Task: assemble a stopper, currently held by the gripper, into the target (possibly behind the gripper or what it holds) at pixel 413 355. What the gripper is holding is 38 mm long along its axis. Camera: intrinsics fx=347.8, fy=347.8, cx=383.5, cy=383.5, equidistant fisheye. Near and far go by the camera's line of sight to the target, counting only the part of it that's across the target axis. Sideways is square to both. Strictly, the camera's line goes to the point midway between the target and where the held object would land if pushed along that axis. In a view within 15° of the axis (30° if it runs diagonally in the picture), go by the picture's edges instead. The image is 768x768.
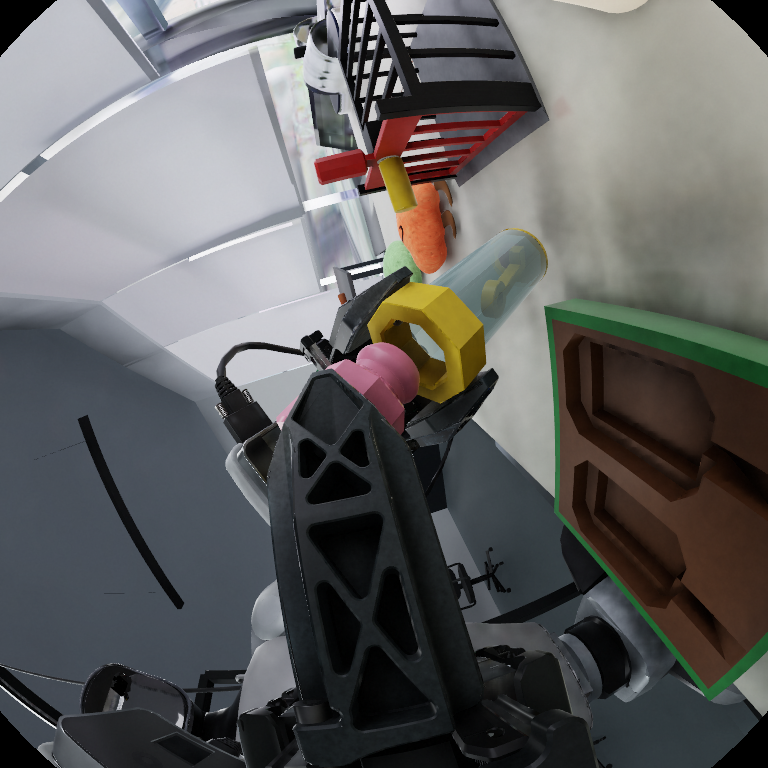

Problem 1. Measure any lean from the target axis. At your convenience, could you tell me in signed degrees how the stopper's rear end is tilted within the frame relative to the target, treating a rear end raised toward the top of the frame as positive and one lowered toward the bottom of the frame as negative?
-5°

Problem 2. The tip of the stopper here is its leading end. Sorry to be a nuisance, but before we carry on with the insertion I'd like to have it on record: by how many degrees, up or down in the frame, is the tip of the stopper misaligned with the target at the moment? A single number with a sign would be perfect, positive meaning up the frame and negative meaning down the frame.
+5°

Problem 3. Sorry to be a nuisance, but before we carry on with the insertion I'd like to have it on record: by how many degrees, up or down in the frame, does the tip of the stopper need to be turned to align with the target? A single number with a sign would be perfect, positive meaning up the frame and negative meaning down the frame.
-5°

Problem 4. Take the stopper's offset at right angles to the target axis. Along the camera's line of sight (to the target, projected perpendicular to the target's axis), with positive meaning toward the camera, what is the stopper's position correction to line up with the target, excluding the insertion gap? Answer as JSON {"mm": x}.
{"mm": 5.6}

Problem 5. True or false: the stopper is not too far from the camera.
False
